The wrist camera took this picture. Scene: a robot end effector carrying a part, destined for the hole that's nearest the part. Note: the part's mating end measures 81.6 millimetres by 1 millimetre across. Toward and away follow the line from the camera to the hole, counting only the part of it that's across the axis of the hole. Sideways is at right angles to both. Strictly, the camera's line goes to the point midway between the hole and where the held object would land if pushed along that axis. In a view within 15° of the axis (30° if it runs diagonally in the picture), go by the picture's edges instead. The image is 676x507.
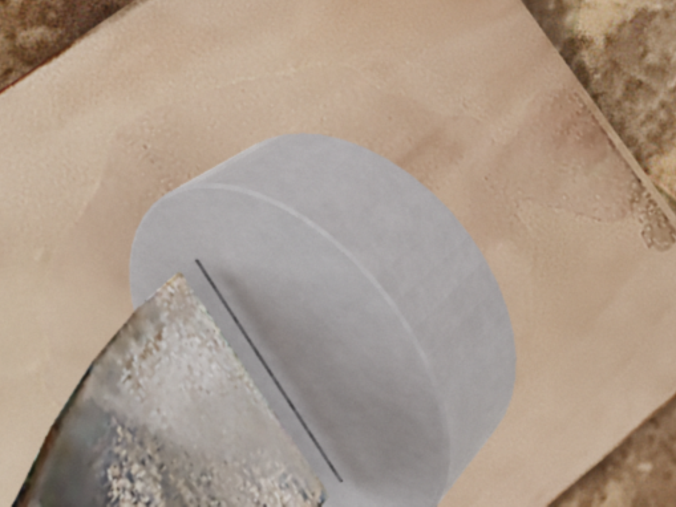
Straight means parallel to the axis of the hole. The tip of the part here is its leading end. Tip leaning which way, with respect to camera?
Away from the camera.
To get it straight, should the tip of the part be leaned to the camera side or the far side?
Lean it 14.6° to the camera side.
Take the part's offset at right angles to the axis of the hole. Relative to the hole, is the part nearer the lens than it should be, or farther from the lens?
Nearer
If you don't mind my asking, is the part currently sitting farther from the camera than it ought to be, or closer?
closer
